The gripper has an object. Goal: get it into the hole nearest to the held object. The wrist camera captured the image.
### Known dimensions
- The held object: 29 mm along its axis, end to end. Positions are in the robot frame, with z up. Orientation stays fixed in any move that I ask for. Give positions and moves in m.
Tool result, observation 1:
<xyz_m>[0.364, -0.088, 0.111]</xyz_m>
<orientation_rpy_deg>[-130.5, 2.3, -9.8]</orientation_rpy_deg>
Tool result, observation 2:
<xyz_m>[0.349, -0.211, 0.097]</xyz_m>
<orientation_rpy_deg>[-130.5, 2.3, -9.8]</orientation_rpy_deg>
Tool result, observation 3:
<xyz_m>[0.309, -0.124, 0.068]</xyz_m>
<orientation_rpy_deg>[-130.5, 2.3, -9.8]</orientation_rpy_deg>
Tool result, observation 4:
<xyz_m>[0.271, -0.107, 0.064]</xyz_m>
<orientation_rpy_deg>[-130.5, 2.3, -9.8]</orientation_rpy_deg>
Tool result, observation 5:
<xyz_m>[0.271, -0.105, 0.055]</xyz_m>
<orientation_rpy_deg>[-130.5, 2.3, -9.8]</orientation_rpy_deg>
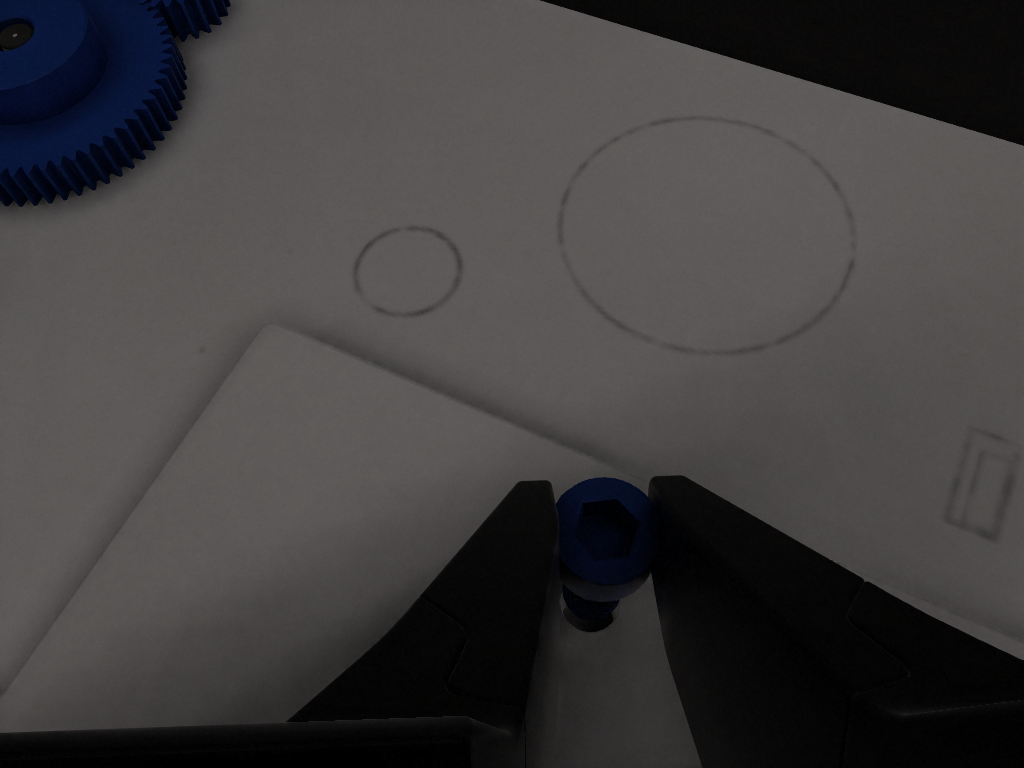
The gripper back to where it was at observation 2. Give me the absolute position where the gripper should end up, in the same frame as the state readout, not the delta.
[0.349, -0.211, 0.097]
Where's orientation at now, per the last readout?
[-130.5, 2.3, -9.8]
